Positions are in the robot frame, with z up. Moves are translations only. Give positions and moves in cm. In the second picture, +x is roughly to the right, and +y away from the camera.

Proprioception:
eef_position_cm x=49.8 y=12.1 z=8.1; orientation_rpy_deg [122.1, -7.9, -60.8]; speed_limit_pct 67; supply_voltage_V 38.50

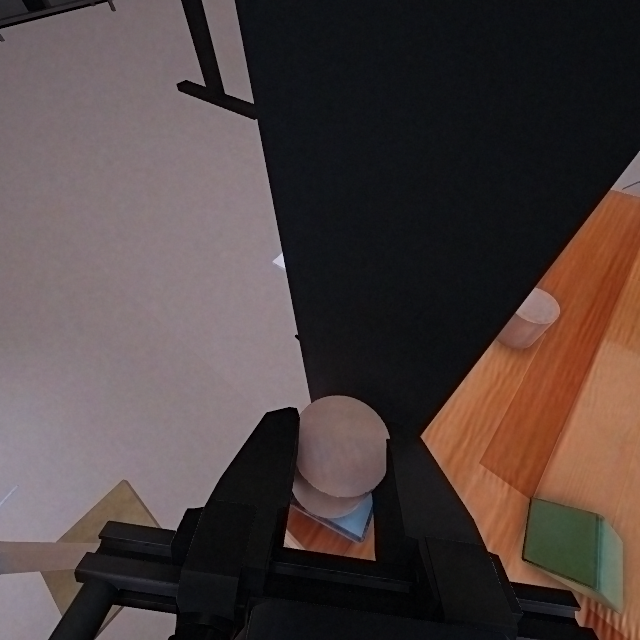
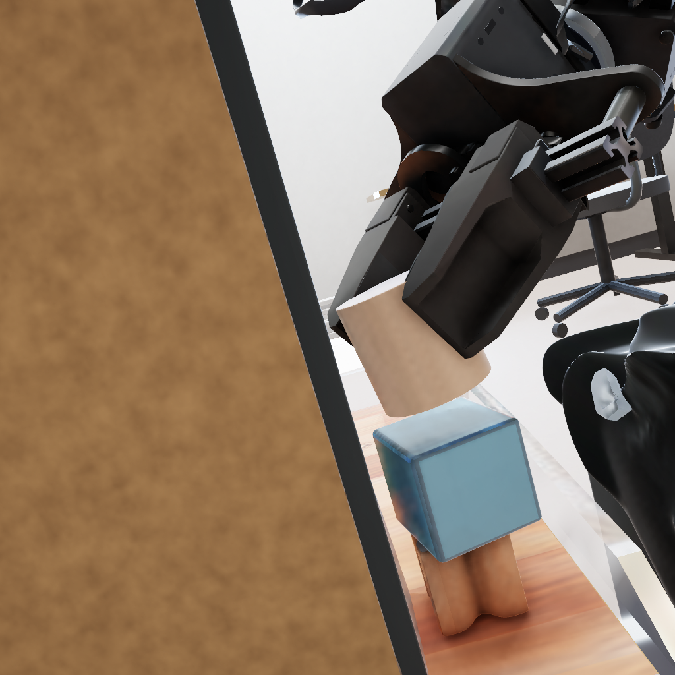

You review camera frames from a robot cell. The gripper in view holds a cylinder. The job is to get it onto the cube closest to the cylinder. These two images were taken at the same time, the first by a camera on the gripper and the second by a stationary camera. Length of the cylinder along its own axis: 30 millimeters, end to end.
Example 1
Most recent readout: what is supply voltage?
38.50 V
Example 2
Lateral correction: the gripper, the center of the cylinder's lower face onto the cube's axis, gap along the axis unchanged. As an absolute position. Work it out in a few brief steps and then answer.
Now at x=49.8 y=12.1 z=8.1
Move by x=-0.1 y=0.4 z=0.0
x: 49.8 - 0.1 = 49.7
y: 12.1 + 0.4 = 12.5
z: 8.1 + 0.0 = 8.1
So: x=49.7 y=12.5 z=8.1
